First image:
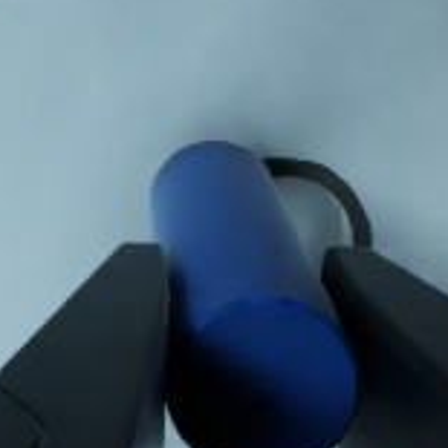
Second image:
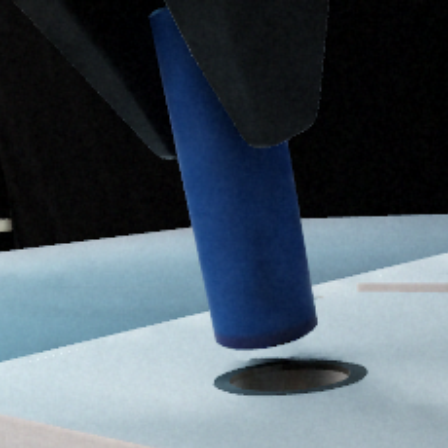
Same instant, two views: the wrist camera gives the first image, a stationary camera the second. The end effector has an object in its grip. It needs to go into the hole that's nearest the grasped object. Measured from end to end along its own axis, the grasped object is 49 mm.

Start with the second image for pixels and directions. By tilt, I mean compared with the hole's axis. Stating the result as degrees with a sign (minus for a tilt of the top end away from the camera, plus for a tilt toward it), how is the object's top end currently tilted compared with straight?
+7.5°

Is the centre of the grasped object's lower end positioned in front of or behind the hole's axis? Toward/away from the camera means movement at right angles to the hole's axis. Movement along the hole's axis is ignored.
behind

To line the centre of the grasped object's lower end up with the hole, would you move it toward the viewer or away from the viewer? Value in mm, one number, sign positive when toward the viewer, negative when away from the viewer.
11

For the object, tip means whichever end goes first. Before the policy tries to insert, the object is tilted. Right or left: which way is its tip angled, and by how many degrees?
Right, 5.2 degrees
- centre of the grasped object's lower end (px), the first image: [212, 200]
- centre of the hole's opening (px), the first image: [287, 241]
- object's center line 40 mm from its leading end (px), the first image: [251, 339]
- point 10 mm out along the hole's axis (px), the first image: [298, 258]
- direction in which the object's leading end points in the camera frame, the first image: [0.01, -0.15, 0.99]
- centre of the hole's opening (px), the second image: [289, 376]
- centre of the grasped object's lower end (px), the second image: [266, 333]
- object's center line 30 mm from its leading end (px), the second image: [230, 139]
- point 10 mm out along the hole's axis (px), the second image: [283, 307]
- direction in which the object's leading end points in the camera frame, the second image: [0.22, 0.93, 0.29]
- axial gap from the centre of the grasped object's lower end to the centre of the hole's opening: 5 mm
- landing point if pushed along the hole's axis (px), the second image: [268, 361]
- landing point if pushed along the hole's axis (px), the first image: [210, 194]

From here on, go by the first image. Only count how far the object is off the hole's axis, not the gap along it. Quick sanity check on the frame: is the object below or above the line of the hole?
Above

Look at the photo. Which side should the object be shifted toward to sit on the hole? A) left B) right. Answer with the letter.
B
